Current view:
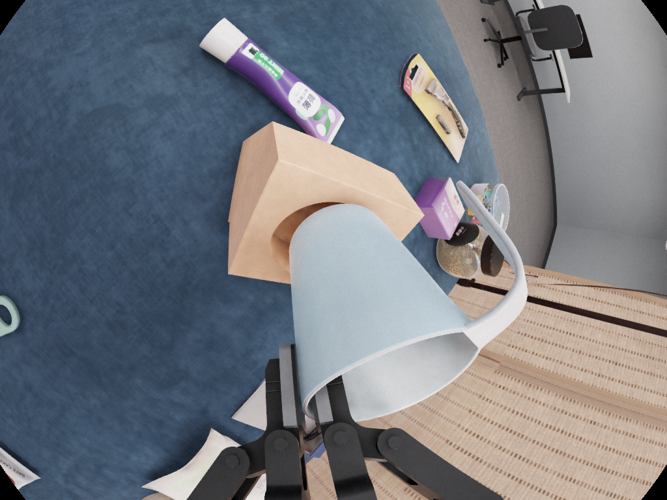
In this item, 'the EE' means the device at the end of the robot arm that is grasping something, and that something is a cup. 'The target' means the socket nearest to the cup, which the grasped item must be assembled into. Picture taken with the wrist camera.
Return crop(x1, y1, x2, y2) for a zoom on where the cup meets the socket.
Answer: crop(190, 80, 540, 430)
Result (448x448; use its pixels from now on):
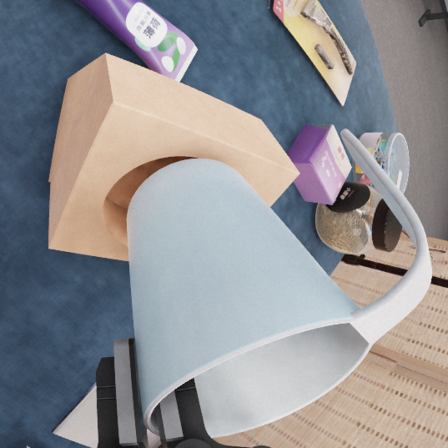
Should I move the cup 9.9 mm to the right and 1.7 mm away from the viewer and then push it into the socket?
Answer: Not yet. That move goes the wrong way. Swing the cup's back end 9 deg away from the viewer, pivoting on its leading end. Move the cup 9.9 mm to the left and 1.7 mm away from the viewer. Then slide it straight in.
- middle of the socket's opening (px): (168, 209)
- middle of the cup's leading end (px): (189, 212)
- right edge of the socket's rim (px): (231, 189)
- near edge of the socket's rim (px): (151, 160)
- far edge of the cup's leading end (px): (202, 254)
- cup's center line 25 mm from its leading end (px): (203, 244)
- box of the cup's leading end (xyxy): [126, 157, 247, 258]
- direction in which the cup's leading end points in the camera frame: [-0.23, -0.60, 0.76]
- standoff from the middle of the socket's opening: 8.3 mm
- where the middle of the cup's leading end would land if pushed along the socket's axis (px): (185, 201)
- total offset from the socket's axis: 10.1 mm
